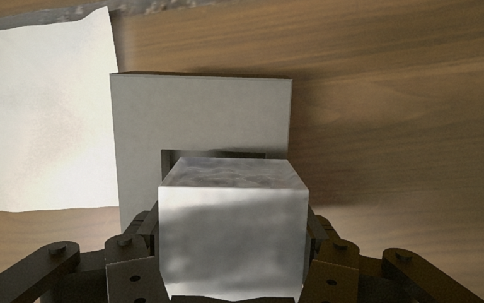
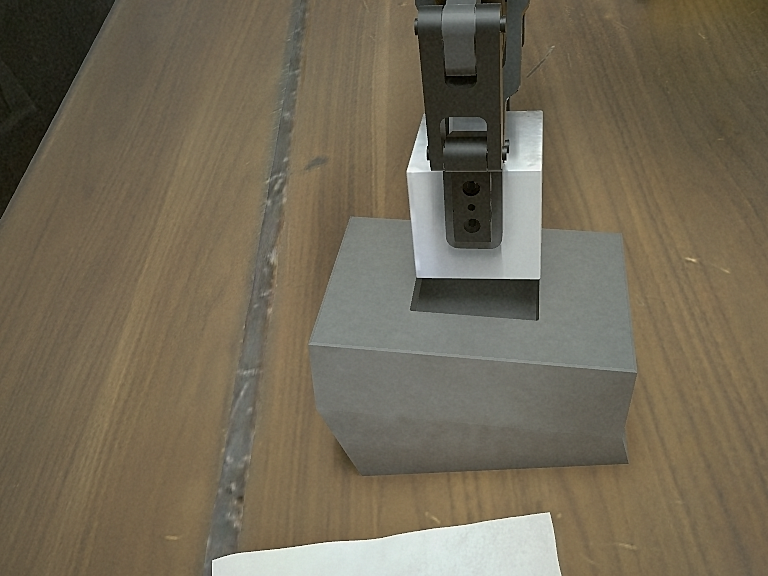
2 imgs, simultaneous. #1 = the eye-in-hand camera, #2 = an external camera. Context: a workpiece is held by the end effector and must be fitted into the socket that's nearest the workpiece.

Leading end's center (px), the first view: [232, 206]
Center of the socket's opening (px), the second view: [478, 274]
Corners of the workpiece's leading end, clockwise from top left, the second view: [430, 212], [541, 212], [540, 280], [415, 278]
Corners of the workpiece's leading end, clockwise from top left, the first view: [180, 156], [287, 159], [282, 253], [180, 251]
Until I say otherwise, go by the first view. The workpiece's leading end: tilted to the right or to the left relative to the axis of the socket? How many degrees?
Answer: Left, 2°
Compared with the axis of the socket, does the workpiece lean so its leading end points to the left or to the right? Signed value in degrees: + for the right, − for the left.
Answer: -2
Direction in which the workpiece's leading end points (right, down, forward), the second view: [0.10, 0.81, 0.58]
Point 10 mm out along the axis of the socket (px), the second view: [478, 255]
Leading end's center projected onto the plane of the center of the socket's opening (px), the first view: [233, 200]
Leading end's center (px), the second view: [481, 244]
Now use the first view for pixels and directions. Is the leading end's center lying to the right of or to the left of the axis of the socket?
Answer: Right
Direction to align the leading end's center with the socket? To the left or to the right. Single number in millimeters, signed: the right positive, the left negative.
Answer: -10.9
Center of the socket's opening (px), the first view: [213, 198]
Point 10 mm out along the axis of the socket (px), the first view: [211, 206]
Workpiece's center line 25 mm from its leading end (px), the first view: [232, 226]
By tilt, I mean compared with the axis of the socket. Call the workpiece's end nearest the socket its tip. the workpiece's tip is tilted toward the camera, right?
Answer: no
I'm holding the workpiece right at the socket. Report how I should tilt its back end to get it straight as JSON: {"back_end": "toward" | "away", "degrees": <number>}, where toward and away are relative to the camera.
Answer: {"back_end": "away", "degrees": 5}
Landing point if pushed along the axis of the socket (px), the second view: [480, 258]
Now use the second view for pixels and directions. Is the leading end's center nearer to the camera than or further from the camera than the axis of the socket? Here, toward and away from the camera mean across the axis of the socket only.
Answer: Further
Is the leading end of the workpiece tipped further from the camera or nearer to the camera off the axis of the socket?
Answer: Nearer
